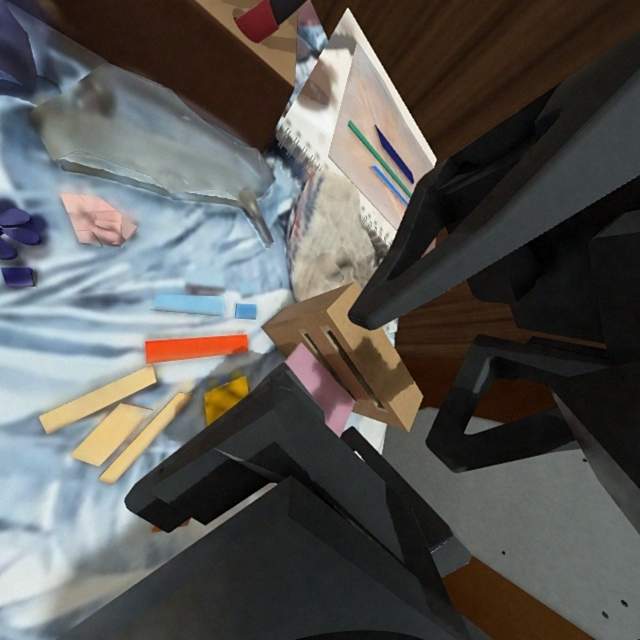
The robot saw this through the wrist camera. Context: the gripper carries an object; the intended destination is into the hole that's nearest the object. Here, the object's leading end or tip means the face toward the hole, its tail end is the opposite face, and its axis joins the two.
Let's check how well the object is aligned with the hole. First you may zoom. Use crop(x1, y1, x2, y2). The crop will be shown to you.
crop(250, 280, 390, 420)
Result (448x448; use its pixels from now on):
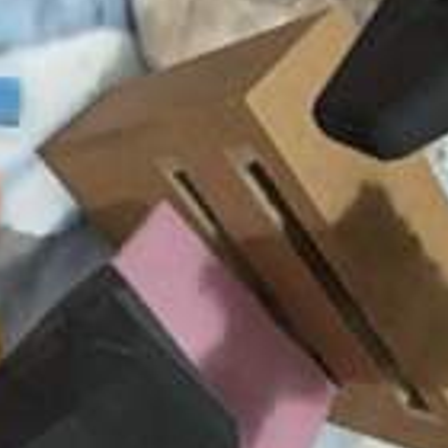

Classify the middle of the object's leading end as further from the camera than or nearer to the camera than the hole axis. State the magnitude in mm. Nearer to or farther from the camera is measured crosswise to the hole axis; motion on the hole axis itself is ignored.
further, 1.5 mm

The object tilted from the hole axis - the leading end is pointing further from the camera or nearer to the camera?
further

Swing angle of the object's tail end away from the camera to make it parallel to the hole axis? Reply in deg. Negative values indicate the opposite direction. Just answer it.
5

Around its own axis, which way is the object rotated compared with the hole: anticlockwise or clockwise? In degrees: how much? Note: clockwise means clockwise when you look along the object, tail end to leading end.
anticlockwise, 6°

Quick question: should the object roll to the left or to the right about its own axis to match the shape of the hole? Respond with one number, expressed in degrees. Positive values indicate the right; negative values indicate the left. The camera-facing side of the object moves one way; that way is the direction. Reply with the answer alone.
6

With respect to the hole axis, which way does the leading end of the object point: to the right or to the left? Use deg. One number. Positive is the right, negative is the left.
-6
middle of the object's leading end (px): (251, 298)
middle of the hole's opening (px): (258, 286)
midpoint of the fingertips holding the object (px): (205, 390)
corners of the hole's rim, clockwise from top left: (163, 172), (182, 170), (345, 389), (322, 383)
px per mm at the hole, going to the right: 4.1
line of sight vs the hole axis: 67°
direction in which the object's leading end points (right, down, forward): [0.48, -0.62, 0.61]
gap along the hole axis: 3.1 mm
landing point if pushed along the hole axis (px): (258, 288)
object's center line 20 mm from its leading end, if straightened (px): (202, 362)
